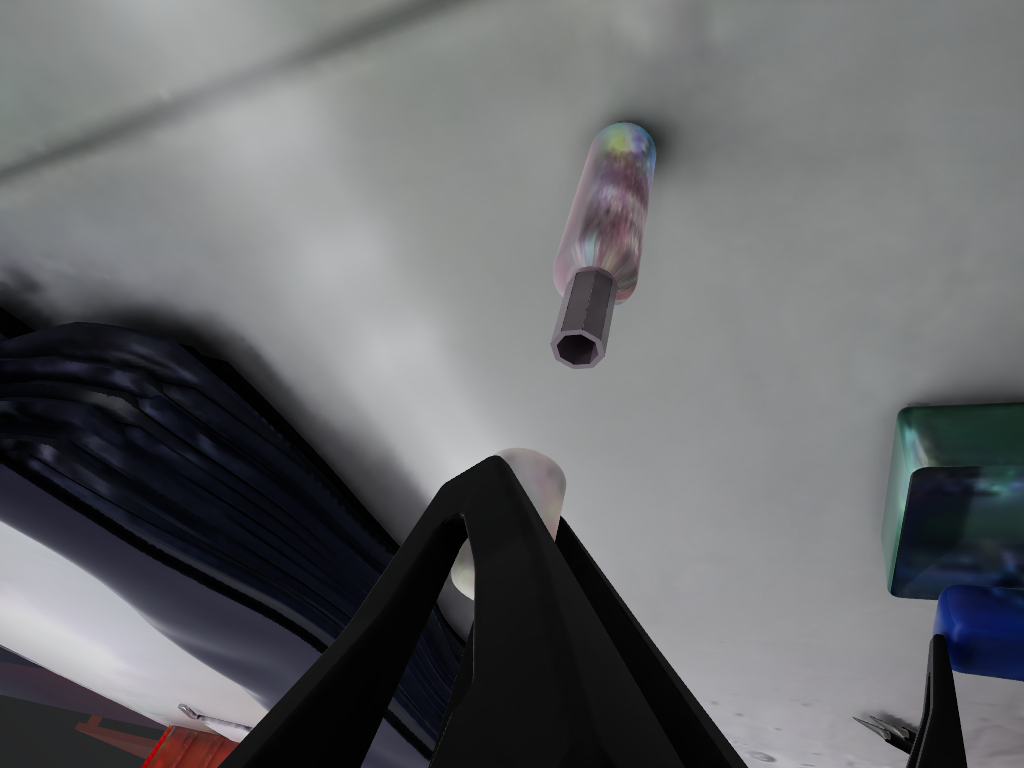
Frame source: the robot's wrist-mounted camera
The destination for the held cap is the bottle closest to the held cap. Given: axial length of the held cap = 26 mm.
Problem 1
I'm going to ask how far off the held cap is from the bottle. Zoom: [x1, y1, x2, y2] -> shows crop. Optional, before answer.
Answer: [370, 230, 640, 500]
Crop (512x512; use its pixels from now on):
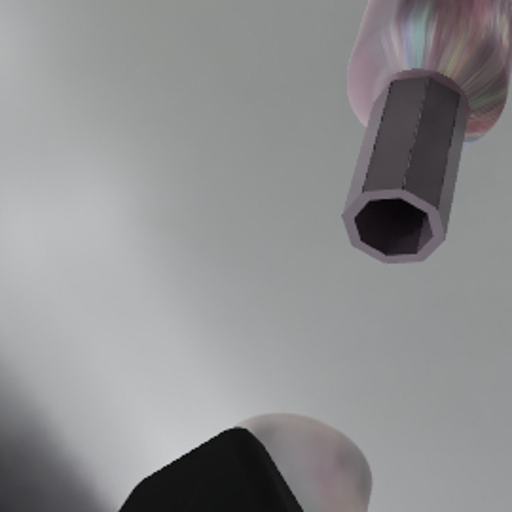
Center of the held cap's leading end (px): (297, 460)
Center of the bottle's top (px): (393, 227)
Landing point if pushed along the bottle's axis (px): (350, 256)
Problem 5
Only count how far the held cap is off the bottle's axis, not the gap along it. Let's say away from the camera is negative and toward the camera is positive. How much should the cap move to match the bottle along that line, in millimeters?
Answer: +6.6 mm
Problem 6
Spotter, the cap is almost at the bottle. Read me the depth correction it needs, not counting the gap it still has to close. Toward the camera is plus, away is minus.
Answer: +6.6 mm
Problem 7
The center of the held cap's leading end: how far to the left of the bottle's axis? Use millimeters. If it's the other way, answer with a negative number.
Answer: +4.2
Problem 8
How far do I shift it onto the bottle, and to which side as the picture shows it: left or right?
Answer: 4.2 mm to the right
